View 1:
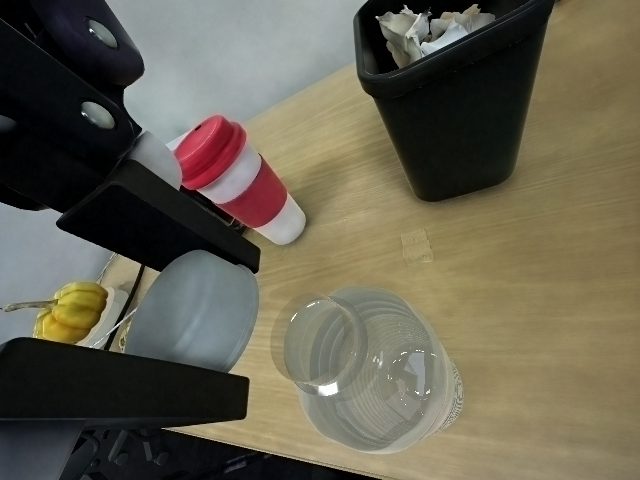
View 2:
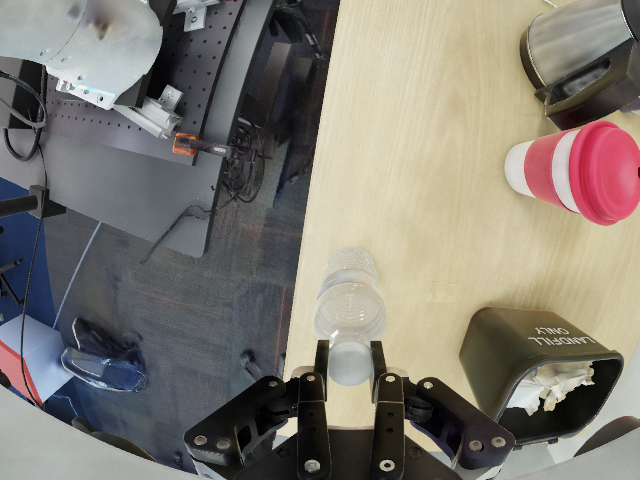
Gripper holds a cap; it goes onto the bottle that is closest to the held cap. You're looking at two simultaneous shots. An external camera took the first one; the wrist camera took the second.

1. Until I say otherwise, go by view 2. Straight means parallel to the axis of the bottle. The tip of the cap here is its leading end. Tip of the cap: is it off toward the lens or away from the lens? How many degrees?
Away from the lens, 4°
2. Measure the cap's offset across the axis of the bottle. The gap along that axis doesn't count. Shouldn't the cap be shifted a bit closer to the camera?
No
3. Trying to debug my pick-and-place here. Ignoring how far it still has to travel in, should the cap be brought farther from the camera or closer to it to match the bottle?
Farther
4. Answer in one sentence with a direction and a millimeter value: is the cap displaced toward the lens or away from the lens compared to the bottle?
It is displaced 10.9 mm toward the lens.
